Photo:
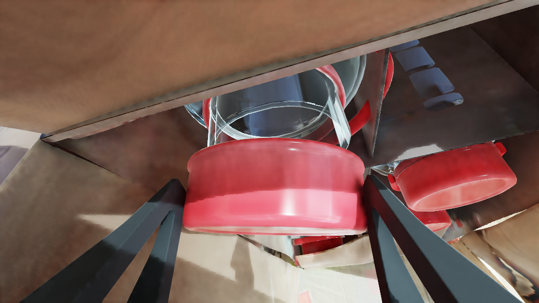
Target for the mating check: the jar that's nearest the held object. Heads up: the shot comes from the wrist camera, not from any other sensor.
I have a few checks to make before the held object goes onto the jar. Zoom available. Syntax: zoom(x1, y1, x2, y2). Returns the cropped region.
zoom(130, 3, 430, 303)
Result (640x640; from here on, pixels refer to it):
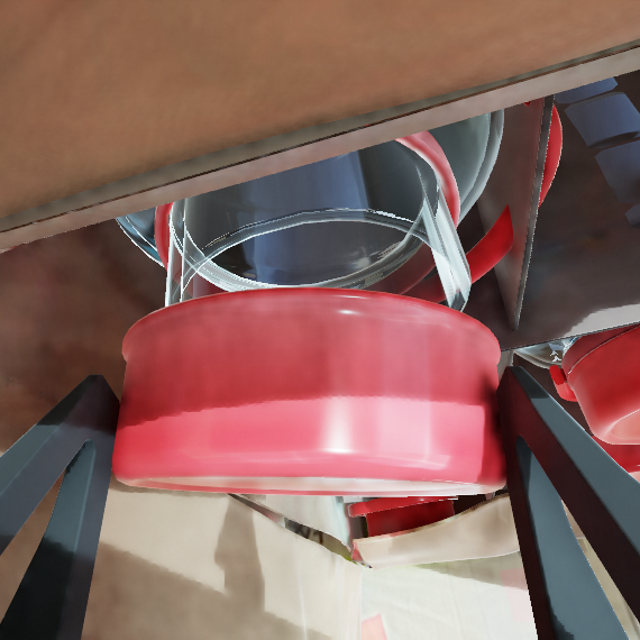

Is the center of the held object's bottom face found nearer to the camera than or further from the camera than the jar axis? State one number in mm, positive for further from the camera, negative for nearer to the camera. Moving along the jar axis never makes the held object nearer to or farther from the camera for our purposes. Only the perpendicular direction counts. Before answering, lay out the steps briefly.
Leading end at (309, 363), jar at (318, 321)
Gap along the axis ≈ 15.3 mm
Pushed straight on, it lands at (304, 321)
Its miss has a component of 1.9 px nearer to the camera
Scale that way ≈ 1.62 px/mm
Offset = 1.9 / 1.62 = 1.2 mm
Final answer: -1.2

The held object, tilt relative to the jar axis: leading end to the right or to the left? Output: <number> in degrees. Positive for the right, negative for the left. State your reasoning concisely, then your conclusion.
Leading end at (309, 363)
30 mm back along its center line: (307, 463)
If it were straight, that would be at (320, 459)
The difference has a component of 13.1 px to the left
At about 3.55 px/mm, that's 13.1 / 3.55 = 3.7 mm
Its tail end leans asin(3.7 / 30) = 7° that way, so its leading end points to the right
Final answer: 7

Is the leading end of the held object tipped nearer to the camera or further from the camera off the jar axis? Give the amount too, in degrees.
Nearer, 10 degrees
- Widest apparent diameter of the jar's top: 307 px
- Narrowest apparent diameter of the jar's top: 167 px
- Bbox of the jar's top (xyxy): [165, 214, 471, 386]
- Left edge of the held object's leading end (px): (137, 363)
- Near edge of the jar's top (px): (308, 214)
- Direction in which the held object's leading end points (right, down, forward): [0.02, -0.93, 0.38]
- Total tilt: 13 degrees
